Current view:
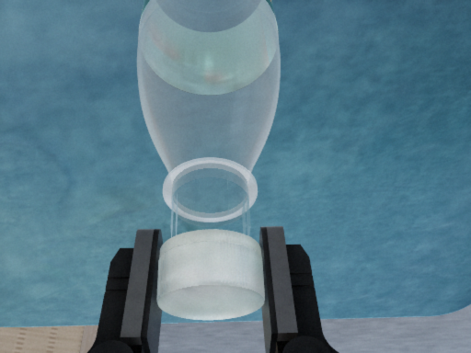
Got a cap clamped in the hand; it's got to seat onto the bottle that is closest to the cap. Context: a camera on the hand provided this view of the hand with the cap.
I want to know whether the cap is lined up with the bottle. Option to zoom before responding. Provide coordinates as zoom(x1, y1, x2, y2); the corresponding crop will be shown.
zoom(130, 190, 290, 350)
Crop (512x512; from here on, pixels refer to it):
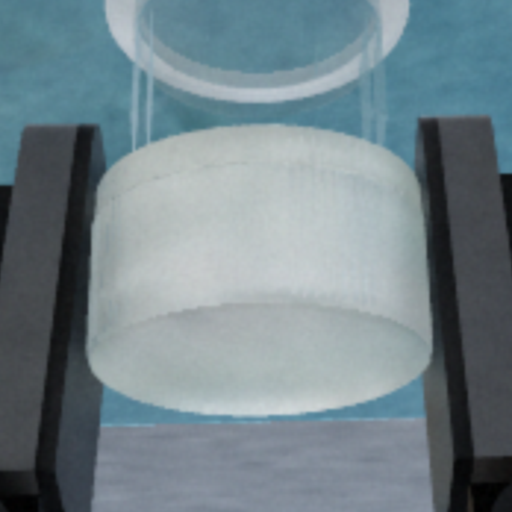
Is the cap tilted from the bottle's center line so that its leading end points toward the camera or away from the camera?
toward
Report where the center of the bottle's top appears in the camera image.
[258, 145]
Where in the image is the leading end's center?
[259, 195]
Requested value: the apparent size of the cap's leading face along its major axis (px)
323 px
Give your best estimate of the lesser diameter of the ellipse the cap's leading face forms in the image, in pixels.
133 px
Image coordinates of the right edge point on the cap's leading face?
[419, 193]
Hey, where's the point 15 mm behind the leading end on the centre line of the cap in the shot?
[260, 349]
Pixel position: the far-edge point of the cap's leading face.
[259, 257]
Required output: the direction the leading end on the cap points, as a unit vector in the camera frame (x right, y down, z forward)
[-0.03, -0.84, 0.53]
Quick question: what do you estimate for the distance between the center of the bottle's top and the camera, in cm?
16.0 cm
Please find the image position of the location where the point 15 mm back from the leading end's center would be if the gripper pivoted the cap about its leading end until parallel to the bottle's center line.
[259, 336]
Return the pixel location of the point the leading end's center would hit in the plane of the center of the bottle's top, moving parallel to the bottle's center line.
[258, 156]
